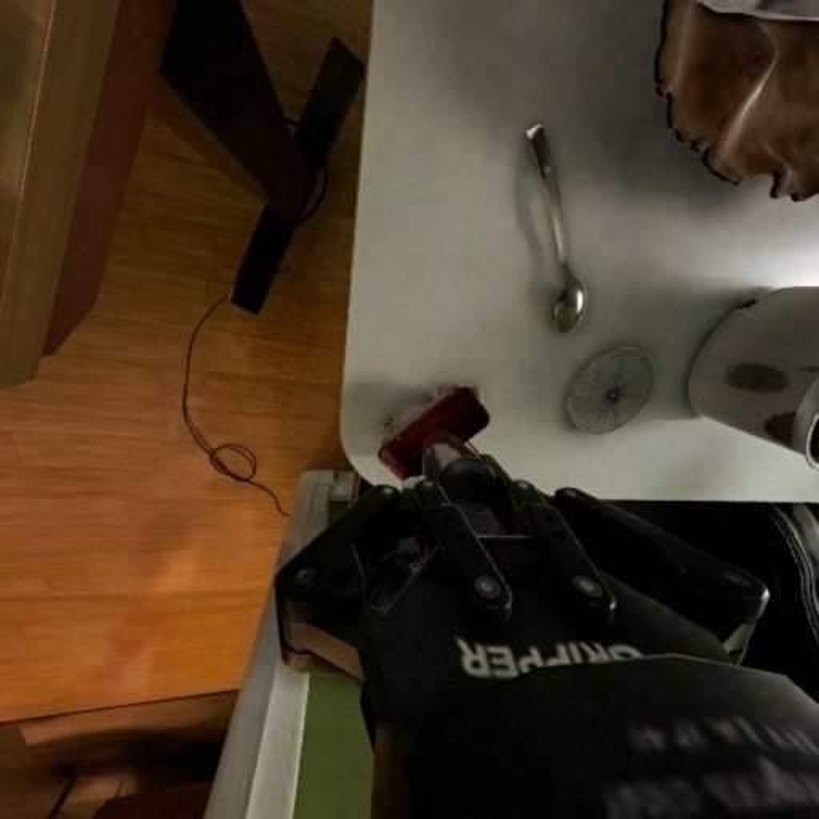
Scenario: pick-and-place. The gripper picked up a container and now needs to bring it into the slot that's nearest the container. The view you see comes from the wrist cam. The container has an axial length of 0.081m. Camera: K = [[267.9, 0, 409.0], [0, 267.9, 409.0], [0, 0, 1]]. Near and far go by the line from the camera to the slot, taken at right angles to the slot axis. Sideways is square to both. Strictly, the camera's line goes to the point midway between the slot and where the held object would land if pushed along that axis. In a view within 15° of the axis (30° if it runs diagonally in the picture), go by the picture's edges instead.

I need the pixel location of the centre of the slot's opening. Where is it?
[434, 437]
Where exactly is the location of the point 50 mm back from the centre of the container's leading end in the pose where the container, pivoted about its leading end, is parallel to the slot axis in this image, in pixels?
[461, 490]
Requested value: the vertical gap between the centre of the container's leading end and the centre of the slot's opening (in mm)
18 mm
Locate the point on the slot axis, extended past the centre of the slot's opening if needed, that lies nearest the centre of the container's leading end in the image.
[440, 448]
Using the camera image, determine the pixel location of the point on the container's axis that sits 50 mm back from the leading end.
[454, 467]
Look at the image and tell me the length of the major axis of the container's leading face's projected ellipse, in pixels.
38 px
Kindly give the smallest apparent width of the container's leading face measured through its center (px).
37 px
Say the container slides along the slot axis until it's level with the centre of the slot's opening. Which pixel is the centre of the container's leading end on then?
[434, 437]
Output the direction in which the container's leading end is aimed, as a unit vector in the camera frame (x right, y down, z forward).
[-0.06, -0.09, 0.99]
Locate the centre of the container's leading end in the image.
[440, 448]
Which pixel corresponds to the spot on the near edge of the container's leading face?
[431, 432]
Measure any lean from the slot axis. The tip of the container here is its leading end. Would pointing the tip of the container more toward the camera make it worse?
No
